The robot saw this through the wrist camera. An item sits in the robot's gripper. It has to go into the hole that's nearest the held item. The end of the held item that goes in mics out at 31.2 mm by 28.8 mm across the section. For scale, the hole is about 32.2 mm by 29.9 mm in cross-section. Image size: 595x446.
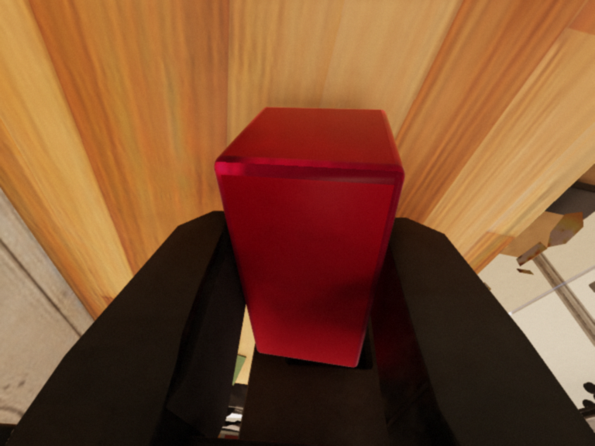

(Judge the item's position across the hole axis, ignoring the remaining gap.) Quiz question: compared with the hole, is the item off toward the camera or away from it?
Toward it
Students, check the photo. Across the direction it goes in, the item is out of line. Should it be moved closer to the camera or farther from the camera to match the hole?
Farther
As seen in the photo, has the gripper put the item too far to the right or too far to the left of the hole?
It has put it too far to the left.
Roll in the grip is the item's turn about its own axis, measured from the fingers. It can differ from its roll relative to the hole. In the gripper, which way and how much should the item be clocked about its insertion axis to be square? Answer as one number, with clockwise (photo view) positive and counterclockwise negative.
-6°
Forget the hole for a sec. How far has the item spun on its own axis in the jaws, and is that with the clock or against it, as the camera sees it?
6 degrees with the clock
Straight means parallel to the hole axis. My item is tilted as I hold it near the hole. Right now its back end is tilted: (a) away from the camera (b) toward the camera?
a
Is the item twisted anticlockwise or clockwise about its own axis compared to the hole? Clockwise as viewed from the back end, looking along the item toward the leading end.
clockwise
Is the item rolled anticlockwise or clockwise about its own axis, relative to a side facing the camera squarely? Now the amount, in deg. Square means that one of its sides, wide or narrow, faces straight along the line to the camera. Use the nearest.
clockwise, 6 degrees
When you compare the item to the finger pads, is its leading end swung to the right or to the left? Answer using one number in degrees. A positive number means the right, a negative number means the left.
0
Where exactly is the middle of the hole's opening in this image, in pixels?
[327, 321]
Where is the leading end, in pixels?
[312, 314]
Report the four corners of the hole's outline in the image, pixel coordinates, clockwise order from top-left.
[292, 284], [363, 287], [373, 369], [284, 364]
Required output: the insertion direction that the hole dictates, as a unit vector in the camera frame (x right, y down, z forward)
[0.03, 0.73, 0.68]
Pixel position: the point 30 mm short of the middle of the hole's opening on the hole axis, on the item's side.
[332, 274]
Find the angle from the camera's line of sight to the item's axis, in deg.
33 degrees
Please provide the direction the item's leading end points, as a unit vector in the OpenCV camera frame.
[0.02, 0.78, 0.62]
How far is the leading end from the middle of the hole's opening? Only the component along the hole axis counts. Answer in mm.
16.1 mm
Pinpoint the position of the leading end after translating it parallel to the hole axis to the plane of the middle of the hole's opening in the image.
[311, 335]
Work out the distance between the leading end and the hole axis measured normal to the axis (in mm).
8.3 mm
